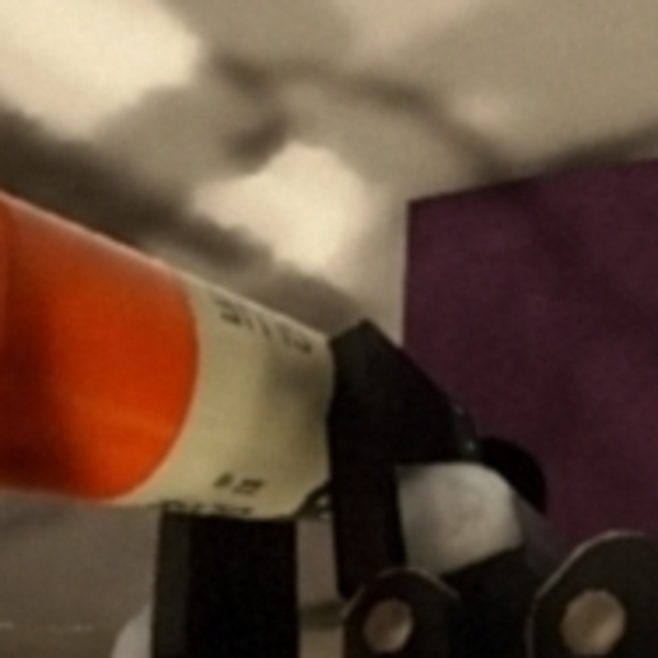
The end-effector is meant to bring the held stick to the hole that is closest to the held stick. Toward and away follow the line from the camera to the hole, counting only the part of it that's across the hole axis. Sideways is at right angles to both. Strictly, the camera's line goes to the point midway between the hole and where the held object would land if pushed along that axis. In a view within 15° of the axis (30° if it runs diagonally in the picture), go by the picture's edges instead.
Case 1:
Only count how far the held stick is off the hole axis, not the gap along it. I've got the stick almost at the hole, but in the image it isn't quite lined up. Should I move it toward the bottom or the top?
bottom
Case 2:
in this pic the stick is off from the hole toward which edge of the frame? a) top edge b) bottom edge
a
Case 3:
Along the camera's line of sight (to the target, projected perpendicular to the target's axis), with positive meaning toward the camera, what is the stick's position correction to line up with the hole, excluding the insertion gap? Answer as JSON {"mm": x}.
{"mm": 5.0}
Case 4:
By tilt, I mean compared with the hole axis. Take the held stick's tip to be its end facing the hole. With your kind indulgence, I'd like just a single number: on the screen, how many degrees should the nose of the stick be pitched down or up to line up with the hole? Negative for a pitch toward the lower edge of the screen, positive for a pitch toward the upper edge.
-5°
